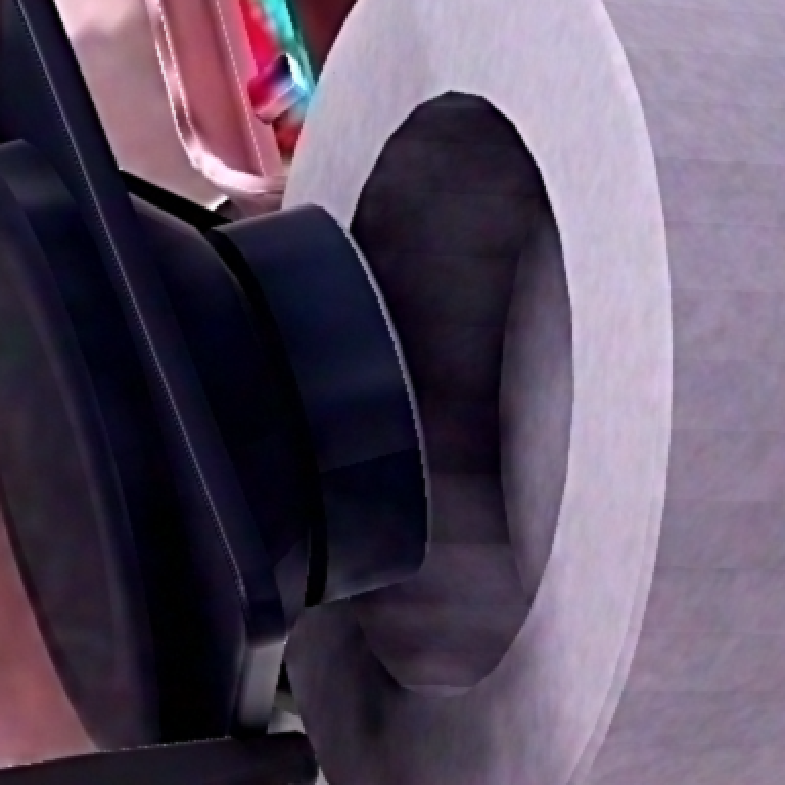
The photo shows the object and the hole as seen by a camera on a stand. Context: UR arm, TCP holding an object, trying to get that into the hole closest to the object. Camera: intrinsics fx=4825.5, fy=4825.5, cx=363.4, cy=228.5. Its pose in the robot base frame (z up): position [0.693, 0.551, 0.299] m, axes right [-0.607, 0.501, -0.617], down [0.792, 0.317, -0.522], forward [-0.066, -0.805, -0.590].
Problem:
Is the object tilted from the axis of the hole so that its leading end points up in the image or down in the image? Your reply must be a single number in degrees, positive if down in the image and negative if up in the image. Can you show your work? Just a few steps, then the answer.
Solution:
Leading end at [365, 389]
20 mm back along its center line: [100, 461]
If it were straight, that would be at [103, 379]
The difference has a component of 82.9 px down in the image
At about 14.24 px/mm, that's 82.9 / 14.24 = 5.8 mm
Its rear end leans asin(5.8 / 20) = 17° that way, so its leading end points up in the image
So: -17

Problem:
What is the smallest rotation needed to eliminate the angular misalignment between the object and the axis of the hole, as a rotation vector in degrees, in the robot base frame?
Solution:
[-3, -19, -1]

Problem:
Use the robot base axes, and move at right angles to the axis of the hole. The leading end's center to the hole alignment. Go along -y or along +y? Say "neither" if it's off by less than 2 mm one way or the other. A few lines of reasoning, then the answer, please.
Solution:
Move down in the image ≈ 0.2 mm, along [0.82, 0.32, -0.48]
Move farther from the camera ≈ -0.3 mm, along [0.19, -0.93, -0.30]
y: 0.2 × 0.32 + -0.3 × -0.93 = 0.3 mm
So: neither

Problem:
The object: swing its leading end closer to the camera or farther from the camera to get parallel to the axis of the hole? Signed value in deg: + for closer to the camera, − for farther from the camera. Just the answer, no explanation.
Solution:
-9
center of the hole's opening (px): [441, 394]
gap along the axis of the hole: 5.8 mm
